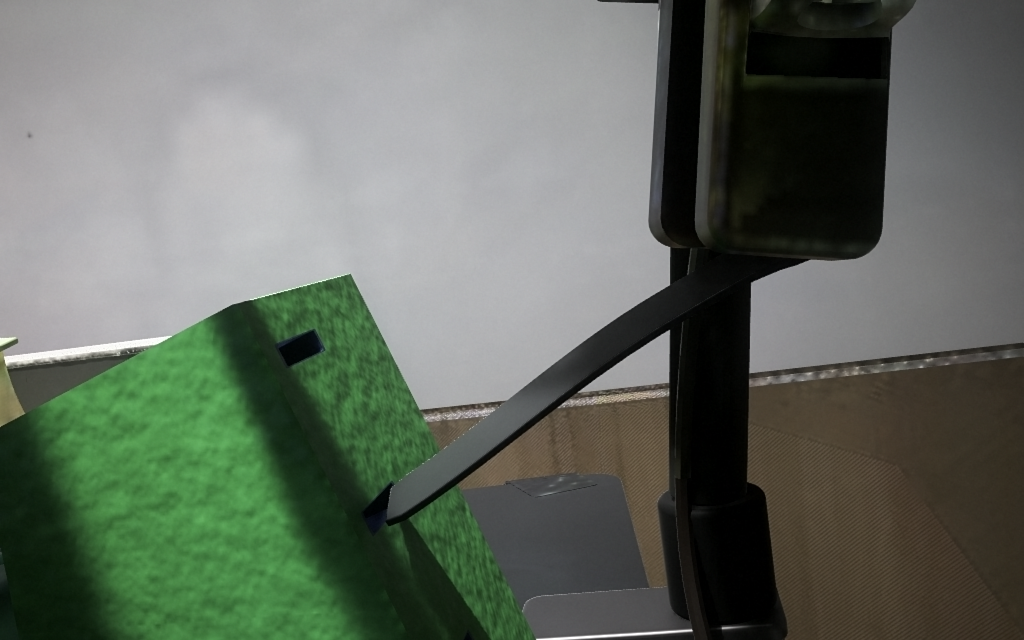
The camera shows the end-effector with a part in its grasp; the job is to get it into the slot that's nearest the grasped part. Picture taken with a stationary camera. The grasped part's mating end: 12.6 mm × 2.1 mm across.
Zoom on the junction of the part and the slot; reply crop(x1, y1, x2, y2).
crop(220, 220, 640, 640)
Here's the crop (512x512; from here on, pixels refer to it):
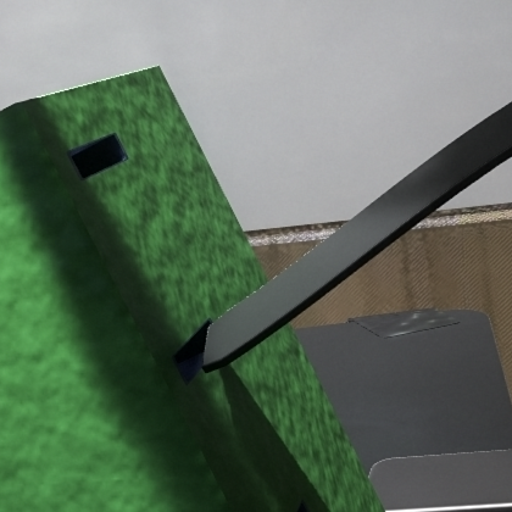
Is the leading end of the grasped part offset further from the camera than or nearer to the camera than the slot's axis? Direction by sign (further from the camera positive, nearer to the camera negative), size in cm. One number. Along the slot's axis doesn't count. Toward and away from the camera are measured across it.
0.0
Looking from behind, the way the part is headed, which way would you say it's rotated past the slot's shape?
Counterclockwise.
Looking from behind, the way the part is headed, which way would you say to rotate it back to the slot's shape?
Clockwise.
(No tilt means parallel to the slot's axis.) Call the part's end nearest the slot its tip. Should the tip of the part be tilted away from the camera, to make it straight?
Yes
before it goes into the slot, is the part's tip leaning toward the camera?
yes
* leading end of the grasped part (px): (207, 350)
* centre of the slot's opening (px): (198, 349)
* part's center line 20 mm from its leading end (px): (340, 260)
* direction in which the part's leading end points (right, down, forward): [-0.81, 0.56, 0.14]
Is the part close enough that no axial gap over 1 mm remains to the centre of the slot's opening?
yes
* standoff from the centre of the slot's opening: 0.1 cm
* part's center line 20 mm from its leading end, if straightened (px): (351, 284)
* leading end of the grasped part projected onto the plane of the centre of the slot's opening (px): (201, 352)
